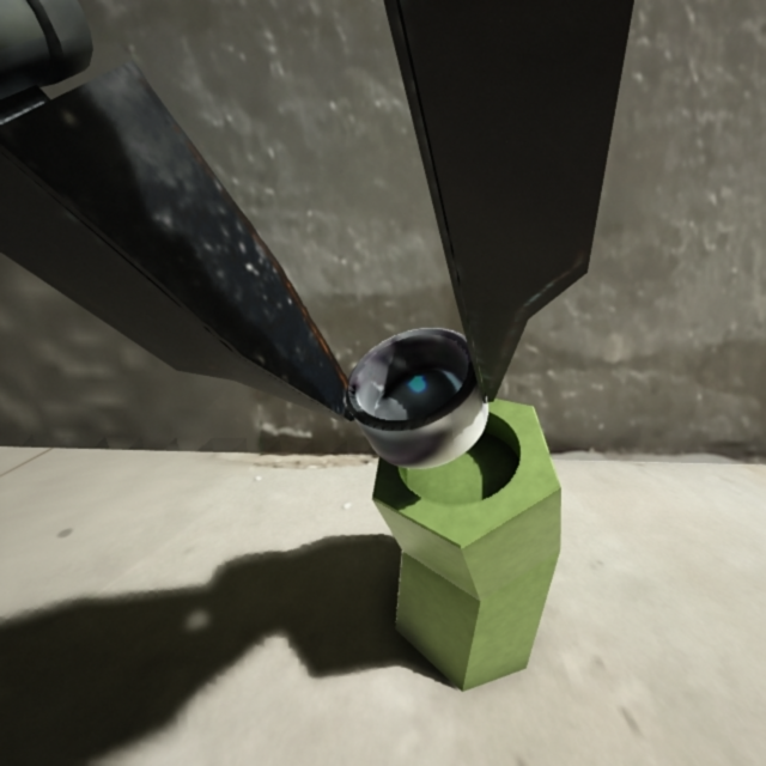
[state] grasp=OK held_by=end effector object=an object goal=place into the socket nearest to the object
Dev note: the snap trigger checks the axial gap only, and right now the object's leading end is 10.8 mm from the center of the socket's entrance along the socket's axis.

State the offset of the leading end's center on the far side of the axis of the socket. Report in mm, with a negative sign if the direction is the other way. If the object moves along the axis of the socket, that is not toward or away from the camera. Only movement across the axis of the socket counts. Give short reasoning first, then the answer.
Leading end at (425, 415), socket at (455, 449)
Gap along the axis ≈ 10.8 mm
Pushed straight in, it lands at (435, 444)
Its miss has a component of 10.4 px away from the camera
Scale that way ≈ 2.99 px/mm
Offset = 10.4 / 2.99 = 3.5 mm
So: 3.5
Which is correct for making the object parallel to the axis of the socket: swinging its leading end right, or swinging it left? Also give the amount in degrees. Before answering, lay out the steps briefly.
Leading end at (425, 415)
10 mm back along its center line: (413, 388)
If it were straight, that would be at (414, 384)
The difference has a component of 1.9 px left
At about 4.45 px/mm, that's 1.9 / 4.45 = 0.4 mm
Its rear end leans asin(0.4 / 10) = 2° that way, so its leading end points right
So: 2° left
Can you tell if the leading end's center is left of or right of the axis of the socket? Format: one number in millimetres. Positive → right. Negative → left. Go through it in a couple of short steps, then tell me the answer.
Leading end at (425, 415), socket at (455, 449)
Gap along the axis ≈ 10.8 mm
Pushed straight in, it lands at (435, 444)
Its miss has a component of 17.8 px left
Scale that way ≈ 3.89 px/mm
Offset = 17.8 / 3.89 = 4.6 mm
So: -4.6
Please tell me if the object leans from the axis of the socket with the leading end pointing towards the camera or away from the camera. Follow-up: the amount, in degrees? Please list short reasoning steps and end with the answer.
Leading end at (425, 415)
10 mm back along its center line: (413, 388)
If it were straight, that would be at (414, 384)
The difference has a component of 3.4 px towards the camera
At about 2.68 px/mm, that's 3.4 / 2.68 = 1.3 mm
Its rear end leans asin(1.3 / 10) = 7° that way, so its leading end points away from the camera
So: 7° away
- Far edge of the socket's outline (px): (441, 410)
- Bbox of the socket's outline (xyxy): [397, 407, 520, 504]
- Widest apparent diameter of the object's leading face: 123 px
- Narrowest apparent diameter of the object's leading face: 95 px
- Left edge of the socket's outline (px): (397, 465)
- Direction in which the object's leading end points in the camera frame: [0.34, 0.67, 0.66]
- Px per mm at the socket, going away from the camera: 3.1
